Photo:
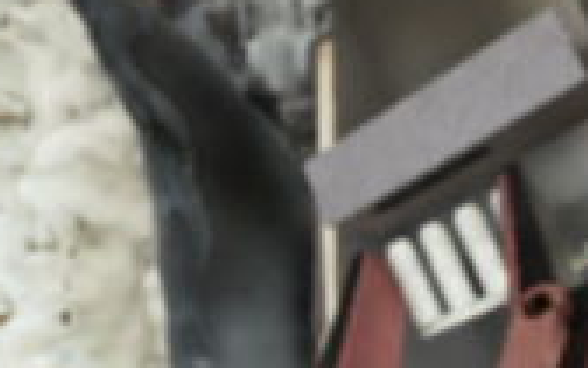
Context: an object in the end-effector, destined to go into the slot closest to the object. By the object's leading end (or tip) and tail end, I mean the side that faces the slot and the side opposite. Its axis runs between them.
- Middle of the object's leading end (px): (447, 217)
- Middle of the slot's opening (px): (430, 180)
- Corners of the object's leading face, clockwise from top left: (382, 248), (507, 183), (514, 185), (394, 247)
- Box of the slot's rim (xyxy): [372, 146, 491, 212]
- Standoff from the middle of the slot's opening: 20.0 mm
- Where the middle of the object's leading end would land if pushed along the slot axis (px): (423, 162)
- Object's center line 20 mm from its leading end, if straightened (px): (471, 275)
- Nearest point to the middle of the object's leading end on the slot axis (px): (452, 230)

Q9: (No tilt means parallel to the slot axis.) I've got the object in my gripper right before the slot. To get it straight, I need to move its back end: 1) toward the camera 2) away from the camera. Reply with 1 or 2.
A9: 1

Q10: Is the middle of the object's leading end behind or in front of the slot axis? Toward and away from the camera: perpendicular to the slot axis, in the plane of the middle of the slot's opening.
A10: In front
